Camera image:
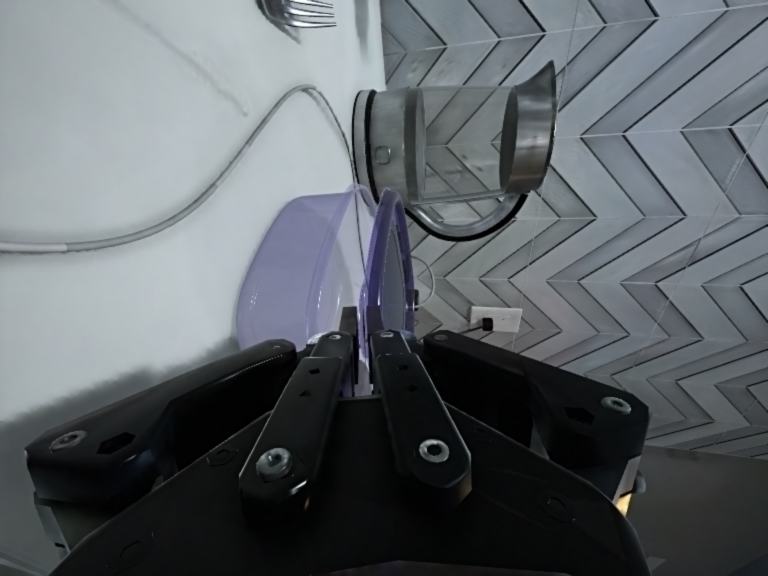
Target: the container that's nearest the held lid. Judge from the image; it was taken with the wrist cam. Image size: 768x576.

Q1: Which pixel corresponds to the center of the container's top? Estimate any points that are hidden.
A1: (366, 304)
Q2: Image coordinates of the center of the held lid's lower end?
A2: (392, 305)
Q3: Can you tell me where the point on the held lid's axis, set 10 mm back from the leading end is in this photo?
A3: (403, 305)
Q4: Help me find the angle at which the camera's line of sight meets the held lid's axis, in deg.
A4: 80°
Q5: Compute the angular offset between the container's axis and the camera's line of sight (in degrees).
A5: 74°
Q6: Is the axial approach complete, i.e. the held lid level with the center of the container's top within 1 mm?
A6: No
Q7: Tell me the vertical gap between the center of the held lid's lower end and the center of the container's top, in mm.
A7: 18.9 mm
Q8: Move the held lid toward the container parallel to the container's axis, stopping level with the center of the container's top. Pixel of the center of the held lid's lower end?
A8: (371, 304)
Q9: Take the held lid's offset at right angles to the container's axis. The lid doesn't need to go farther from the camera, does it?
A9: No, it doesn't.
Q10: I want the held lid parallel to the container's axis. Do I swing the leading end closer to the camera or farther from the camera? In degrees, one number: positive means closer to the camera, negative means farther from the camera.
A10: -1
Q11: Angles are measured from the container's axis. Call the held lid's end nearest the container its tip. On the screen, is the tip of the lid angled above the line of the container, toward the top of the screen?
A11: No
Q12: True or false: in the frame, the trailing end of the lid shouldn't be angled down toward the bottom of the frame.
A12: False
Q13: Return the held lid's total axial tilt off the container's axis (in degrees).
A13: 3°
